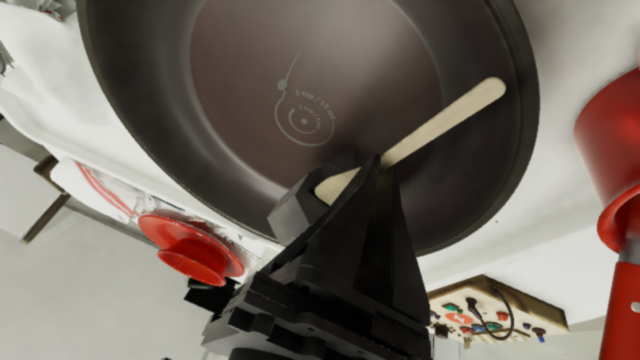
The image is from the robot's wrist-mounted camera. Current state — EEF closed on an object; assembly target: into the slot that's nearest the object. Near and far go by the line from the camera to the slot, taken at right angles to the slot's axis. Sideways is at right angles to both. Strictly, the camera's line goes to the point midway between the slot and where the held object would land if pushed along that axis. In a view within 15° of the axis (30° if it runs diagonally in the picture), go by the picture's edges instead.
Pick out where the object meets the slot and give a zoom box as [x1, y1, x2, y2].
[270, 100, 430, 260]
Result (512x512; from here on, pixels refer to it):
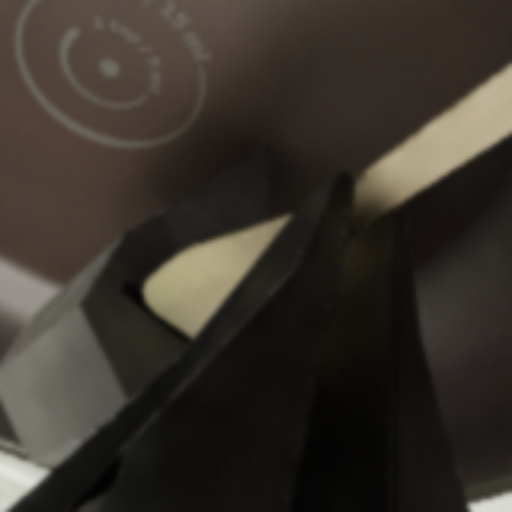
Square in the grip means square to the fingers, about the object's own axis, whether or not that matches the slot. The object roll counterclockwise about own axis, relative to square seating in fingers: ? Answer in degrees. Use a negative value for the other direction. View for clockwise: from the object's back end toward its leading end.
-1
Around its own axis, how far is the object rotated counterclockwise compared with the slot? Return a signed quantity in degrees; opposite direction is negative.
7
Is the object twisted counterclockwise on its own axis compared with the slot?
yes
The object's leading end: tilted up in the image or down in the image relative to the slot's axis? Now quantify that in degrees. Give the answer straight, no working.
1° down
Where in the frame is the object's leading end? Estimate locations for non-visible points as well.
(178, 325)
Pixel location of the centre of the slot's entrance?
(173, 325)
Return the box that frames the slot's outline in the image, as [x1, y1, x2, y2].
[119, 278, 225, 371]
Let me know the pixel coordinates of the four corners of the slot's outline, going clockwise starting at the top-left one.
(127, 278), (225, 357), (219, 371), (119, 291)
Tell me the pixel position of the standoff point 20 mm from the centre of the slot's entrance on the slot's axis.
(223, 292)
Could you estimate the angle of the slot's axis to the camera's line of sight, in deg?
40
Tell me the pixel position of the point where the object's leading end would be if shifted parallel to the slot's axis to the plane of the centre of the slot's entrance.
(176, 326)
